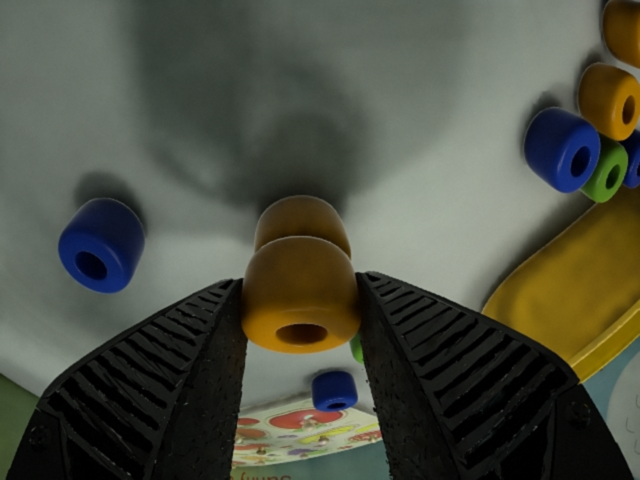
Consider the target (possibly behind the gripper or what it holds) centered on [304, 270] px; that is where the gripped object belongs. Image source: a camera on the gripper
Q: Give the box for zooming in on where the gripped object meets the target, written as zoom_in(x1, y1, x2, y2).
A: zoom_in(180, 170, 400, 390)
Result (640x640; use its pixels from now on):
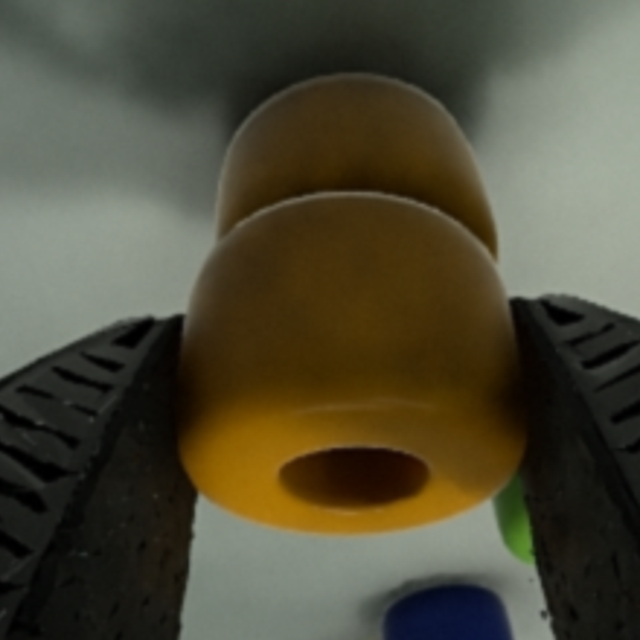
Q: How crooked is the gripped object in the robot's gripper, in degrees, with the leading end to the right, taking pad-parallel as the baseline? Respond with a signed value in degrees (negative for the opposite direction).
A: 0
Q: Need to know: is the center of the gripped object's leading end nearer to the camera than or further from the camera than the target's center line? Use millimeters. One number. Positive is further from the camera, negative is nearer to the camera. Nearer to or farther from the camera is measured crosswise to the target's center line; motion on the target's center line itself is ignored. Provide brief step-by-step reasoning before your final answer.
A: Leading end at [347, 286], target at [361, 291]
Gap along the axis ≈ 2.4 mm
Pushed straight on, it lands at [345, 268]
Its miss has a component of 25.1 px nearer to the camera
Scale that way ≈ 7.73 px/mm
Offset = 25.1 / 7.73 = 3.2 mm
=> -3.2
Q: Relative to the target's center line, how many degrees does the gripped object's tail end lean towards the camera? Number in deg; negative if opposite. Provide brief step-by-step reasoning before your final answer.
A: If it were straight, the gripped object would be seen about 44° from end-on
It's seen about 52° from end-on
Its tail end leans 52 - 44 = 8° further from the camera, so its leading end points nearer to the camera
=> -8
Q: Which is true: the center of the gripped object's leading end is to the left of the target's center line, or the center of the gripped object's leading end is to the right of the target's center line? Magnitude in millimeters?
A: left, 1.3 mm
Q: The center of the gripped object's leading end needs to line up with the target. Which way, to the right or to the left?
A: right
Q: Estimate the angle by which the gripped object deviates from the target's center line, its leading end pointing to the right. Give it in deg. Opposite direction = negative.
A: 4
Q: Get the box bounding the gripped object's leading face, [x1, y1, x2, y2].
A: [198, 182, 493, 365]
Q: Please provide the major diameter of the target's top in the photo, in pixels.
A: 274 px
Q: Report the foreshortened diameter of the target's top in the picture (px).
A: 196 px
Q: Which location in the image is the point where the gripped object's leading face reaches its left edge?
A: [201, 295]
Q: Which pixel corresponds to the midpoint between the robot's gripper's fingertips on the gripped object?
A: [349, 337]
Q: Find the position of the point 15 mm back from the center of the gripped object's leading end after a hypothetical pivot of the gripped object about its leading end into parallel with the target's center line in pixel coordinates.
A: [362, 420]
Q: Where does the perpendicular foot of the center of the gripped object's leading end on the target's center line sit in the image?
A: [364, 309]
